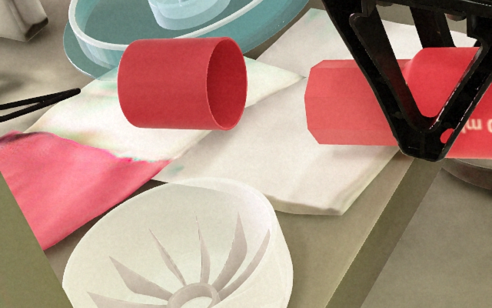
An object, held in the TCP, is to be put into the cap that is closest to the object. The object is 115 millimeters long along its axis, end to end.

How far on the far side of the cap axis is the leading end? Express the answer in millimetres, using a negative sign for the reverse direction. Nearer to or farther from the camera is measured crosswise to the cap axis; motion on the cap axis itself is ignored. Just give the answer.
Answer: -17.2
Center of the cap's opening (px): (227, 83)
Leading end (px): (321, 101)
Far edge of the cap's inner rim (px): (246, 84)
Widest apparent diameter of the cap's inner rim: 88 px
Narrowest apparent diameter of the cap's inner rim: 39 px
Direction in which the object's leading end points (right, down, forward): [-0.89, -0.02, 0.45]
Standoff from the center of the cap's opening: 44.1 mm
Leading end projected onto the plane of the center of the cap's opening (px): (205, 101)
